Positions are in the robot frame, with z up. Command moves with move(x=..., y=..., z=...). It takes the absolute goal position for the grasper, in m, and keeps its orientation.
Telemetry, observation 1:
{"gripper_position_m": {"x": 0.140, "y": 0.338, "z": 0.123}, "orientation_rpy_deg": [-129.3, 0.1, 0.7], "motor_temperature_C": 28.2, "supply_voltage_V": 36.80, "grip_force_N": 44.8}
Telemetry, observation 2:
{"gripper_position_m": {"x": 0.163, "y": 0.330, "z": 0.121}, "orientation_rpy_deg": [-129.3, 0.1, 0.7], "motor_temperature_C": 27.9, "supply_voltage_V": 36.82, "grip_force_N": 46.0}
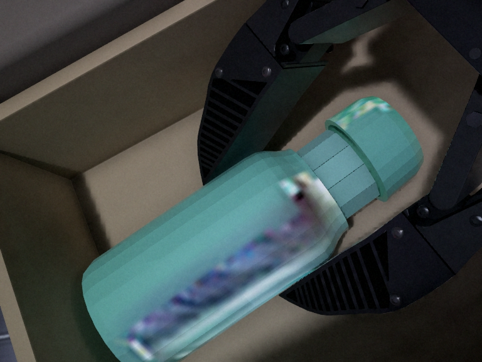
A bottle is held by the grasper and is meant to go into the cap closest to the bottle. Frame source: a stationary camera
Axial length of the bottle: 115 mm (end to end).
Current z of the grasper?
0.121
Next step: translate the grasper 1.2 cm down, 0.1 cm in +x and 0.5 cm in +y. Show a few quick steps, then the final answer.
Now at {"x": 0.163, "y": 0.330, "z": 0.121}
Move by {"x": 0.001, "y": 0.005, "z": -0.012}
x: 0.163 + 0.001 = 0.164
y: 0.330 + 0.005 = 0.335
z: 0.121 - 0.012 = 0.109
Final answer: move(x=0.164, y=0.335, z=0.109)
